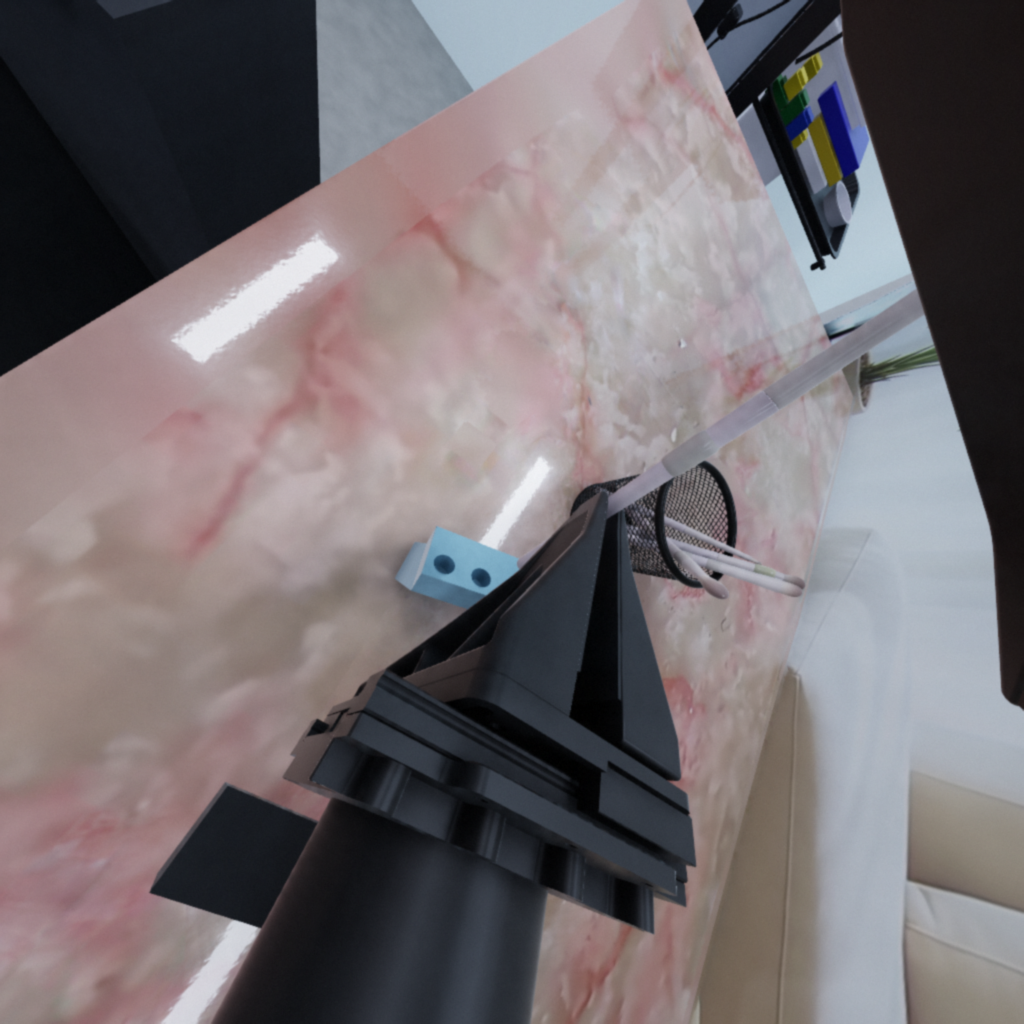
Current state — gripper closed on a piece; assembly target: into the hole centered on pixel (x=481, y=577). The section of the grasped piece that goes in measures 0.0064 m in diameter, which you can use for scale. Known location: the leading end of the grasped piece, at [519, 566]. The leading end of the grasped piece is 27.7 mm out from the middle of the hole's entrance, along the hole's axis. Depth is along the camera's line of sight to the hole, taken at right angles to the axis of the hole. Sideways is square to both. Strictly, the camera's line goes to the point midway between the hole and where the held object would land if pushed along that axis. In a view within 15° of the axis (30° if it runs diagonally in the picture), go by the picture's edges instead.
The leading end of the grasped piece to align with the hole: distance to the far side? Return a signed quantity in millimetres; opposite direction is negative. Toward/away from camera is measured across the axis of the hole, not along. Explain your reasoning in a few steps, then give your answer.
Leading end at [519, 566], hole at [481, 577]
Gap along the axis ≈ 27.7 mm
Pushed straight in, it lands at [493, 593]
Its miss has a component of 2.8 px to the near side
Scale that way ≈ 1.5 px/mm
Offset = 2.8 / 1.5 = 1.9 mm
Final answer: 1.9
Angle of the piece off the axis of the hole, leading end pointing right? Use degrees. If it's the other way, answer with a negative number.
-9
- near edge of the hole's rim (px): [475, 583]
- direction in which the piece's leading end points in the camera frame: [-0.61, 0.51, 0.60]
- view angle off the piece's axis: 48 degrees
